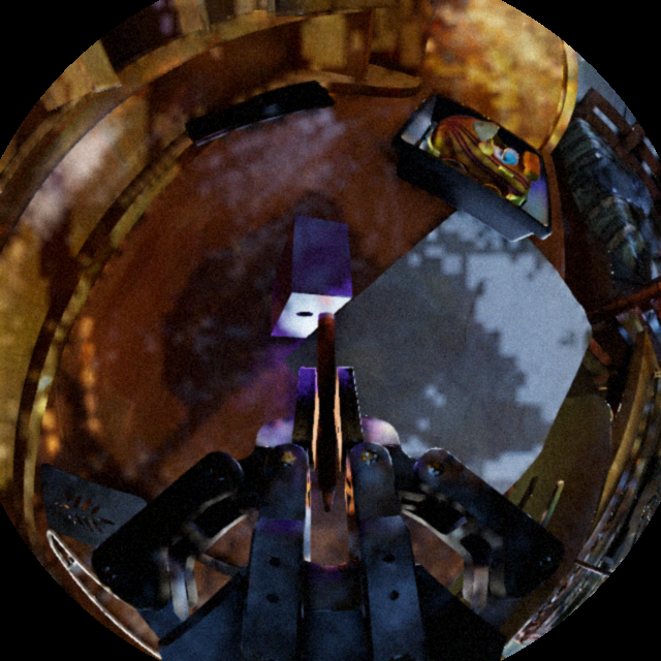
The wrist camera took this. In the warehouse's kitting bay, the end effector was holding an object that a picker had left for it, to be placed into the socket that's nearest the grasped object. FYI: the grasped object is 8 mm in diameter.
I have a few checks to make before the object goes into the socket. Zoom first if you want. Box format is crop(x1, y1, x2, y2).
crop(270, 290, 380, 400)
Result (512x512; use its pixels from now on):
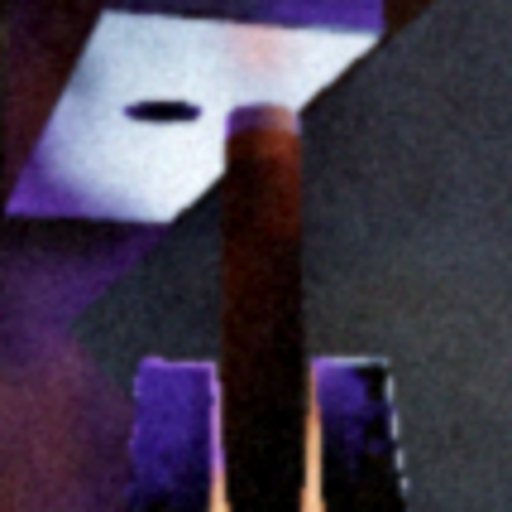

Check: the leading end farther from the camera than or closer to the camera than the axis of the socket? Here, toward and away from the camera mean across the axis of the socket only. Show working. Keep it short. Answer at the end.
Leading end at (261, 115), socket at (163, 112)
Gap along the axis ≈ 2.2 mm
Pushed straight in, it lands at (261, 95)
Its miss has a component of 16.4 px closer to the camera
Scale that way ≈ 2.85 px/mm
Offset = 16.4 / 2.85 = 5.8 mm
=> closer

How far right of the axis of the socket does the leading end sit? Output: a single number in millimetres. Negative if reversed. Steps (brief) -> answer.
Leading end at (261, 115), socket at (163, 112)
Gap along the axis ≈ 2.2 mm
Pushed straight in, it lands at (261, 95)
Its miss has a component of 97.7 px right
Scale that way ≈ 9.41 px/mm
Offset = 97.7 / 9.41 = 10.4 mm
=> +10.4

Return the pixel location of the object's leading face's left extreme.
(224, 114)

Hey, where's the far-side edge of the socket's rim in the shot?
(165, 124)

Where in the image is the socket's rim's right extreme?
(204, 111)

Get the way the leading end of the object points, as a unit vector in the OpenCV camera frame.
[-0.01, -0.95, 0.32]

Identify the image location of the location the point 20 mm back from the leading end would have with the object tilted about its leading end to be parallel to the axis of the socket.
(265, 309)
